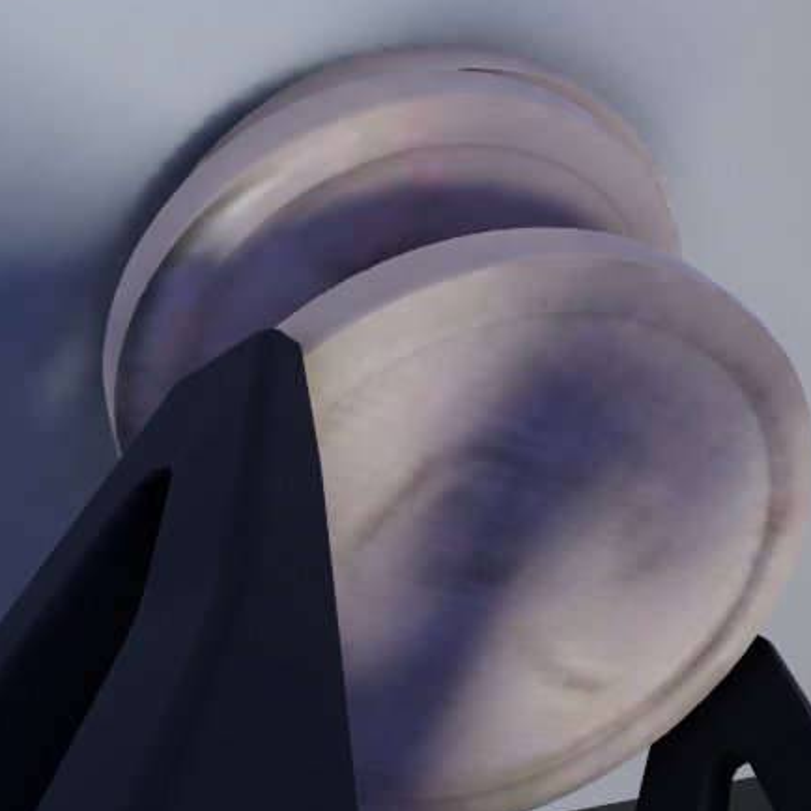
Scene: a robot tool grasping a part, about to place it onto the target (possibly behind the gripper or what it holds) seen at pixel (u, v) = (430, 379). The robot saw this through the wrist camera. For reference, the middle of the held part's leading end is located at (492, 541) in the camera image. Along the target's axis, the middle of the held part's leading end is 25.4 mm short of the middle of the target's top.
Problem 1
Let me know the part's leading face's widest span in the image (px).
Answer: 687
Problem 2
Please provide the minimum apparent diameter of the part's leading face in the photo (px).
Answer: 509
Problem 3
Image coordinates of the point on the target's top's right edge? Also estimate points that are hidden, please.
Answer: (683, 237)
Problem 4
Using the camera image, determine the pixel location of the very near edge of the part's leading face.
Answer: (337, 278)
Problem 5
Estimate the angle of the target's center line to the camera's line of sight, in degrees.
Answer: 43
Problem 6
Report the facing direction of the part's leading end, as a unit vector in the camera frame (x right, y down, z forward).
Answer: [-0.38, -0.46, 0.80]
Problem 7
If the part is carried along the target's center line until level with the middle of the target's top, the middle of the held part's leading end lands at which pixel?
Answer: (419, 409)
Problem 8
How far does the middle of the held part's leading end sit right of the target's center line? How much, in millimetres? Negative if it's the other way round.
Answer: -3.3
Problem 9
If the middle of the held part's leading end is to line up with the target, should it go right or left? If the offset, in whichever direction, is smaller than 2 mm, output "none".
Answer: Right
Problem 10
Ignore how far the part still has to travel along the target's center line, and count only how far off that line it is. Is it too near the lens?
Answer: No
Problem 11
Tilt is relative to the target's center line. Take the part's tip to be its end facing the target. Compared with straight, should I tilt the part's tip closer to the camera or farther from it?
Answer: Closer to the camera.
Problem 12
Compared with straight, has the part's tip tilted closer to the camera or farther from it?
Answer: Farther from the camera.
